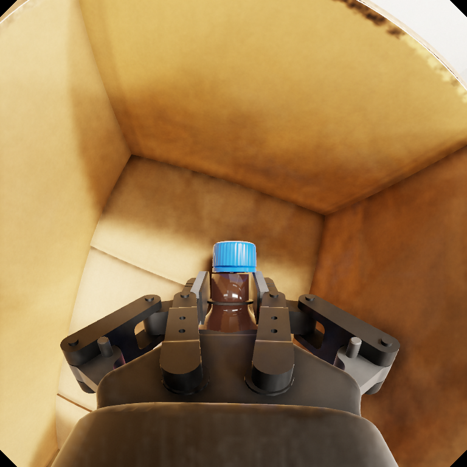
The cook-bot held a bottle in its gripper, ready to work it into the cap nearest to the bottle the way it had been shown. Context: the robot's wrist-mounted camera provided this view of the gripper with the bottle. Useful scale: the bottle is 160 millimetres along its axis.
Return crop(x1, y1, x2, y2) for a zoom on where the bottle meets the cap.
crop(210, 260, 310, 360)
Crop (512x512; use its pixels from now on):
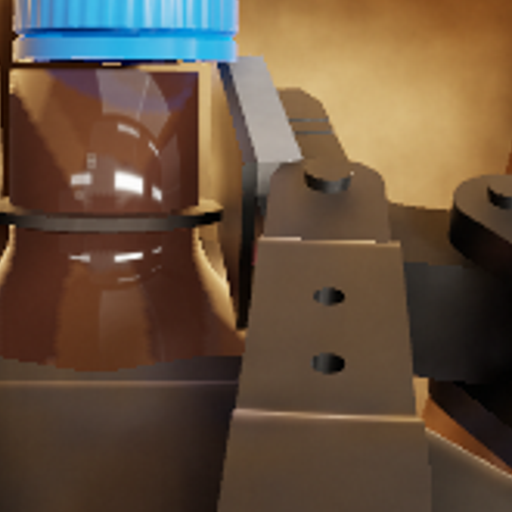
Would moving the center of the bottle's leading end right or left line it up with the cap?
right
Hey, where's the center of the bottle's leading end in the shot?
(104, 71)
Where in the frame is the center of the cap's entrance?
(125, 61)
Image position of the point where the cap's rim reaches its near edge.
(126, 58)
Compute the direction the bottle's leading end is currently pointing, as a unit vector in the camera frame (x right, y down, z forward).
[0.00, -0.98, 0.20]
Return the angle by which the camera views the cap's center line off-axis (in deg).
89°
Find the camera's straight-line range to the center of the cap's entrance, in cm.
15.1 cm
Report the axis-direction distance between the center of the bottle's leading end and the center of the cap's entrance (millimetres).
1.3 mm
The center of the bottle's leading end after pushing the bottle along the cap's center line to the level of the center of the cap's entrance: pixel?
(104, 61)
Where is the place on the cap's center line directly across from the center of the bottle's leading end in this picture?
(125, 71)
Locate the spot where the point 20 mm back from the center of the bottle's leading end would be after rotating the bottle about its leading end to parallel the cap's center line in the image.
(103, 220)
